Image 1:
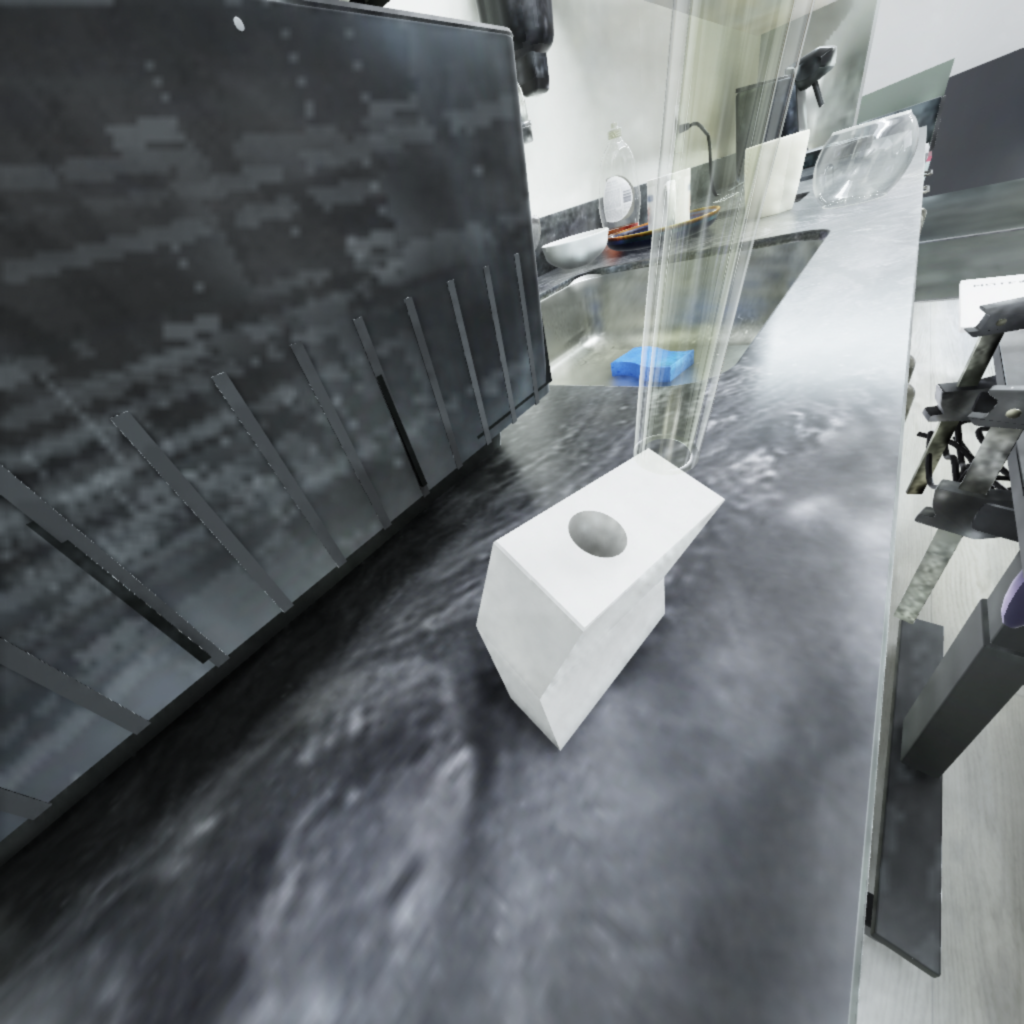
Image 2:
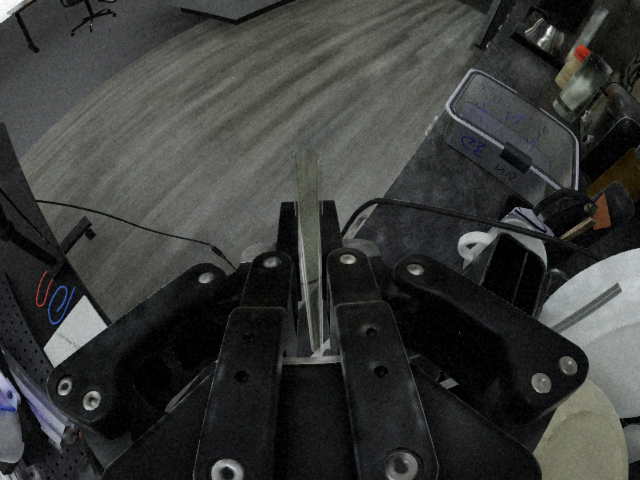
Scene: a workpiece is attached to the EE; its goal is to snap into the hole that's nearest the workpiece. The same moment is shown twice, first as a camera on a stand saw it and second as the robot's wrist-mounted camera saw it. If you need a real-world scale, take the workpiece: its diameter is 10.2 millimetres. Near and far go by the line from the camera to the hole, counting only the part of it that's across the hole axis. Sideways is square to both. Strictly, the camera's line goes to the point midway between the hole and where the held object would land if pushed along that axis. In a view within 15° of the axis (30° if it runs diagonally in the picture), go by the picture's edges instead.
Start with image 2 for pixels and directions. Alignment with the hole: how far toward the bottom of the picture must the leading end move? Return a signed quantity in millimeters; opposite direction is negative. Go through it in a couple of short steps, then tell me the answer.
Leading end at (317, 348), hole at (328, 354)
Gap along the axis ≈ 22.5 mm
Pushed straight in, it lands at (324, 353)
Its miss has a component of 1.4 px toward the top of the picture
Scale that way ≈ 1.0 px/mm
Offset = 1.4 / 1.0 = 1.4 mm
Answer: 1.4
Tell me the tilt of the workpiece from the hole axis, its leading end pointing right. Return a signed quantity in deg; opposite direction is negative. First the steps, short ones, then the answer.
Leading end at (317, 348)
50 mm back along its center line: (315, 330)
If it were straight, that would be at (294, 333)
The difference has a component of 19.8 px right
At about 1.25 px/mm, that's 19.8 / 1.25 = 15.8 mm
Its rear end leans asin(15.8 / 50) = 18° that way, so its leading end points left
Answer: -18
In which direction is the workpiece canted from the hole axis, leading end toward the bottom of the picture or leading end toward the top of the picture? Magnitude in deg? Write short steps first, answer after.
Leading end at (317, 348)
50 mm back along its center line: (315, 330)
If it were straight, that would be at (294, 333)
The difference has a component of 1.6 px toward the top of the picture
At about 1.26 px/mm, that's 1.6 / 1.26 = 1.3 mm
Its rear end leans asin(1.3 / 50) = 1° that way, so its leading end points toward the bottom of the picture
Answer: 1° down
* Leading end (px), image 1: (665, 454)
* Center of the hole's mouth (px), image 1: (597, 532)
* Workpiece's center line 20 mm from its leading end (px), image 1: (685, 333)
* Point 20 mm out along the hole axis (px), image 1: (635, 457)
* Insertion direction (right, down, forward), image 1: [-0.16, 0.68, 0.72]
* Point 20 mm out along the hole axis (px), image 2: (322, 350)
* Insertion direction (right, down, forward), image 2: [0.33, 0.54, 0.78]
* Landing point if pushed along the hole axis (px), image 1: (616, 540)
